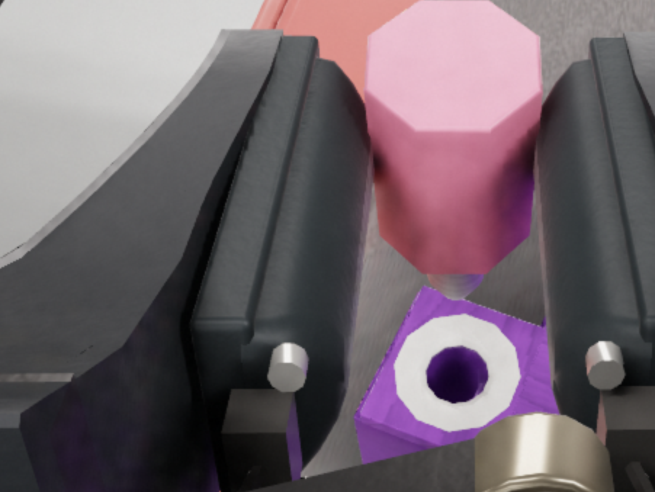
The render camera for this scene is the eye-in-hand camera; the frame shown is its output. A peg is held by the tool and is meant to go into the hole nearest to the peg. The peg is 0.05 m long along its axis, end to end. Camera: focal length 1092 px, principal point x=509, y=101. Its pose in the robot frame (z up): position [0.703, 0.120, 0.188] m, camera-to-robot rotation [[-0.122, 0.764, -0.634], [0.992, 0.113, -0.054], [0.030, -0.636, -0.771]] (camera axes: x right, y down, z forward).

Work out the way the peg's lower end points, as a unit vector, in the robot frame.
[-0.01, -0.01, -1.00]
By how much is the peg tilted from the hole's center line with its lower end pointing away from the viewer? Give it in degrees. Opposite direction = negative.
0.6
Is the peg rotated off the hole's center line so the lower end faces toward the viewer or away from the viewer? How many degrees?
0.6° away
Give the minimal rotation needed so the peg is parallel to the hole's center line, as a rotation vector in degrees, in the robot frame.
[0, -1, 0]
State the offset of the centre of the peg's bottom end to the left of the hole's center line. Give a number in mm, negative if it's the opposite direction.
0
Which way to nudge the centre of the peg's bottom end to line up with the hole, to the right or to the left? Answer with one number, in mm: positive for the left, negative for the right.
0
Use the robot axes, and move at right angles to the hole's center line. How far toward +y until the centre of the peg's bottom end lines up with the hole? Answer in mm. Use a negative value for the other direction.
1
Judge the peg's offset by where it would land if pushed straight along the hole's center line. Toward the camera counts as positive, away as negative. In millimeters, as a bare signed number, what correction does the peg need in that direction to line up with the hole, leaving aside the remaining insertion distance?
4
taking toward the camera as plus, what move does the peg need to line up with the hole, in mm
+4 mm
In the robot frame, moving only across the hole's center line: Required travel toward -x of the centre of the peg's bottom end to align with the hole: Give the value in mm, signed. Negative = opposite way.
-4
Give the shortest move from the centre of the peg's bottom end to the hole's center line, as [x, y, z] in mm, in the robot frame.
[3.9, 0.7, 0.0]
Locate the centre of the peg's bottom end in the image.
x=455, y=288
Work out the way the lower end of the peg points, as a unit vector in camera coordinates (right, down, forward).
[-0.03, 0.63, 0.78]
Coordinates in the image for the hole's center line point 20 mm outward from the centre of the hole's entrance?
x=456, y=307
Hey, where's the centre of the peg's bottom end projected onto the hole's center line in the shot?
x=456, y=312
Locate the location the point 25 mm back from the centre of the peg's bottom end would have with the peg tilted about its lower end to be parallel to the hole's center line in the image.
x=454, y=188
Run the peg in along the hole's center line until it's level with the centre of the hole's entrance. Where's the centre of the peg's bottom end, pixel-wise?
x=456, y=347
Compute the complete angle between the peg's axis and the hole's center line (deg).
0.7
